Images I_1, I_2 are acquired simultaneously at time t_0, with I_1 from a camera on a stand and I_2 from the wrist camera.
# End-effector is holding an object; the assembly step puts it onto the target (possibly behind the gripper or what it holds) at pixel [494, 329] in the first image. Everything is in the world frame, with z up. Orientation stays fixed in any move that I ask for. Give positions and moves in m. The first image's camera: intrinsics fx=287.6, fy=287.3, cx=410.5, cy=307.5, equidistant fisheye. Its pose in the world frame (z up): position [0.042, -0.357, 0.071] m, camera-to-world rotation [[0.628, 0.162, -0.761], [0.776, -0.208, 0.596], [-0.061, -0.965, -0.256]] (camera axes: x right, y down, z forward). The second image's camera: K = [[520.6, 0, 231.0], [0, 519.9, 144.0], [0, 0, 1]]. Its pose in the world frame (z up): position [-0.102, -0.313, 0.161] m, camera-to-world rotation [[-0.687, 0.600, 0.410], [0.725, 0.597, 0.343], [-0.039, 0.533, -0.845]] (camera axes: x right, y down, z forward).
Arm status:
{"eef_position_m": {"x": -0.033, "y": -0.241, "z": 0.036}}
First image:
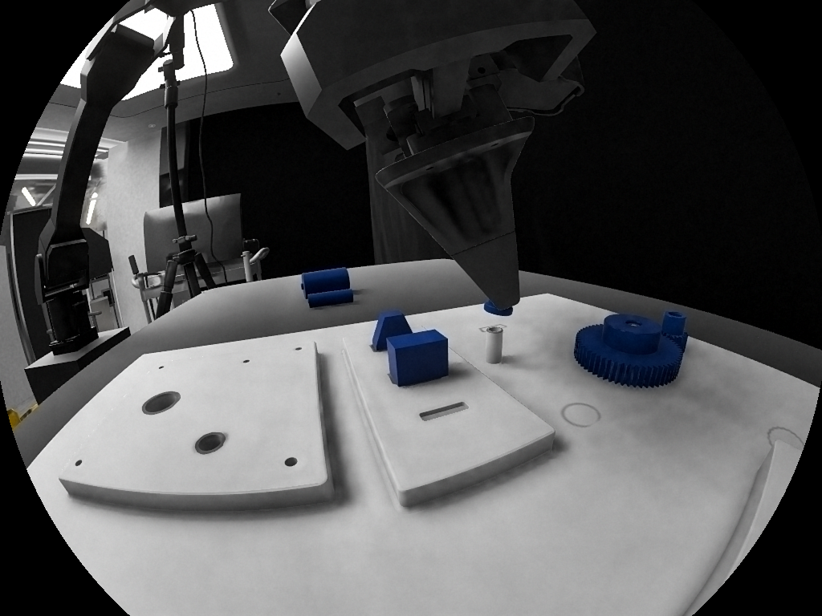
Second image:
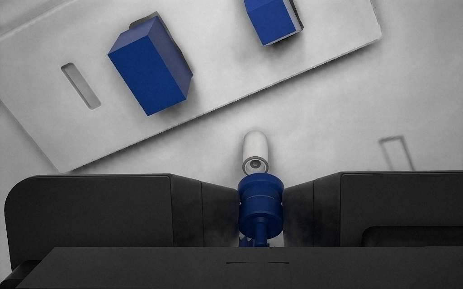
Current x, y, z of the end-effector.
{"x": -0.033, "y": -0.241, "z": 0.036}
